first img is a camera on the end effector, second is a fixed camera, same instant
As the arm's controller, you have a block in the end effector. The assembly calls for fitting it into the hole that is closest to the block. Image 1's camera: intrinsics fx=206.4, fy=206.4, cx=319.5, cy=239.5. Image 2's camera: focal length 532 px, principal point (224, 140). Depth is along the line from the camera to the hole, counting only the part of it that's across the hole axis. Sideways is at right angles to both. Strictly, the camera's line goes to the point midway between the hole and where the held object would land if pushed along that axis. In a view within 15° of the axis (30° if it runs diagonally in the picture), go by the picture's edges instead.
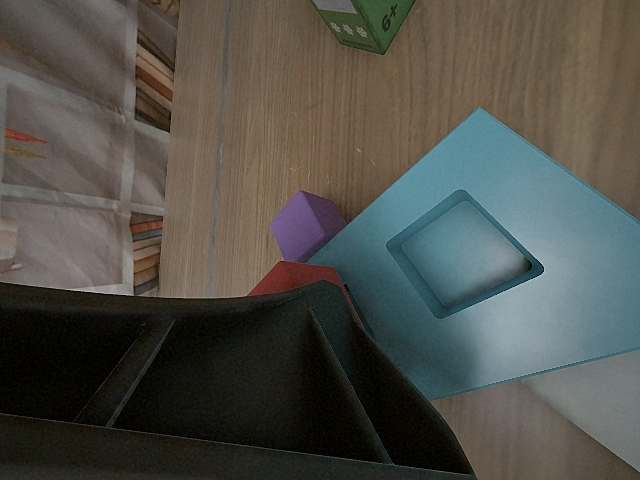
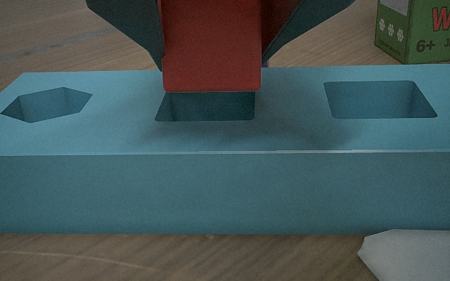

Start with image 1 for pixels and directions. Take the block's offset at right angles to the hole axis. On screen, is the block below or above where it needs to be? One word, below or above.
above
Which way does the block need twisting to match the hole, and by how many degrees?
Clockwise, 2°
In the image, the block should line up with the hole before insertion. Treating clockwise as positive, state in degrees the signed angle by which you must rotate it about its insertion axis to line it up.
+2°
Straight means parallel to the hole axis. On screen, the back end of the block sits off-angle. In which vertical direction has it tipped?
Up
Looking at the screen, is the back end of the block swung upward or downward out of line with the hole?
upward
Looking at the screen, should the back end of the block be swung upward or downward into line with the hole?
downward
